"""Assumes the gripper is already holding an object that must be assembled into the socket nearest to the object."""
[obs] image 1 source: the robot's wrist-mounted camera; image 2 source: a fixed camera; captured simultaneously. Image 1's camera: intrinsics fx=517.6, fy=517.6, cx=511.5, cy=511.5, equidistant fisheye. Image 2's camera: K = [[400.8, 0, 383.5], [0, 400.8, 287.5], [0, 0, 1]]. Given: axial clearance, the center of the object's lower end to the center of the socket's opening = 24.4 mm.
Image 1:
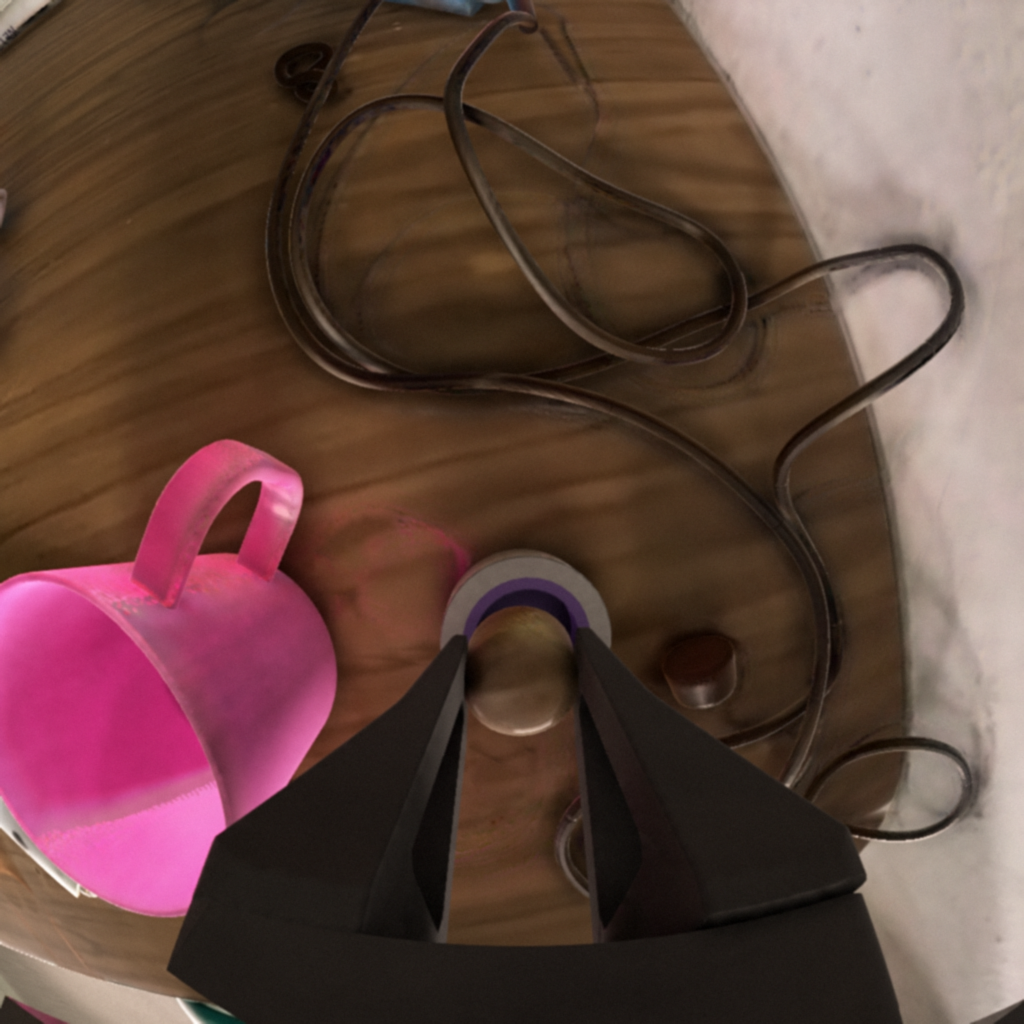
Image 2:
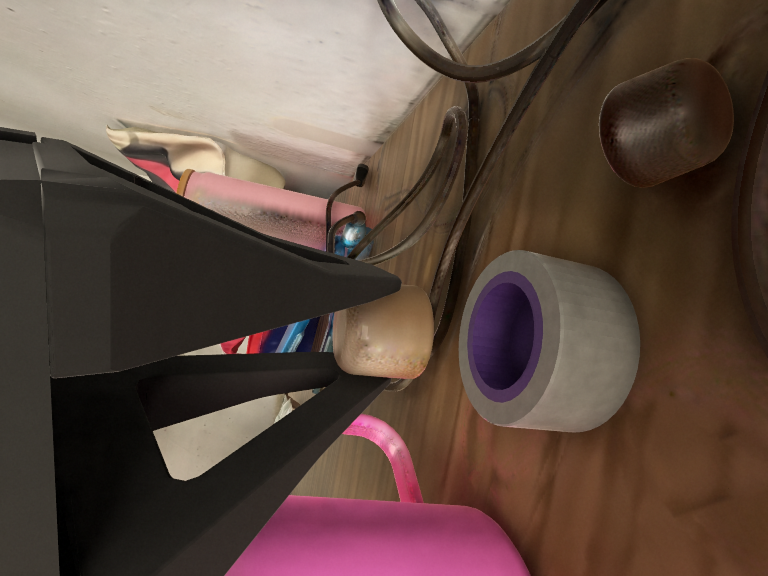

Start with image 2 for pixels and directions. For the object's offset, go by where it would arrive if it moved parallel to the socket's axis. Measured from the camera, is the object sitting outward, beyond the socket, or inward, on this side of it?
Outward

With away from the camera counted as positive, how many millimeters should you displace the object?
-4 mm

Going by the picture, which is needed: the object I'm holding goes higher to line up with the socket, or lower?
higher

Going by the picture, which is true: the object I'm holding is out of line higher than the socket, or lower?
lower

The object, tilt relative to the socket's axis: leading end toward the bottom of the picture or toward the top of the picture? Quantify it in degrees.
Up, 4°

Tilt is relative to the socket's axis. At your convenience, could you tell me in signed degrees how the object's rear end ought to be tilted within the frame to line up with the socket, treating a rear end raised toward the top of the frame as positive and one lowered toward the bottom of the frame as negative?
+4°

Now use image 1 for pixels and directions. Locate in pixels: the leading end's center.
[519, 656]

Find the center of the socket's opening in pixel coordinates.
[527, 641]

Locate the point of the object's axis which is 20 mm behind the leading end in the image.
[520, 686]

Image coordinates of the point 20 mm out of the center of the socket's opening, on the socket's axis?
[533, 661]

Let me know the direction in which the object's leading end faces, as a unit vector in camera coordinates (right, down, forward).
[0.00, -0.05, 1.00]

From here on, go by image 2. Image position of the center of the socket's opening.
[499, 334]

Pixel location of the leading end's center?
[416, 331]

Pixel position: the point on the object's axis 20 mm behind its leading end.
[348, 327]

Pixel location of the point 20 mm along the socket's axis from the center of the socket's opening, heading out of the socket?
[437, 325]

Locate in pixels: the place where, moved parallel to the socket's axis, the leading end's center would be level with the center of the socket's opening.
[491, 343]

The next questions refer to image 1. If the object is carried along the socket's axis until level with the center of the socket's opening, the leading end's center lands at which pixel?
[513, 632]
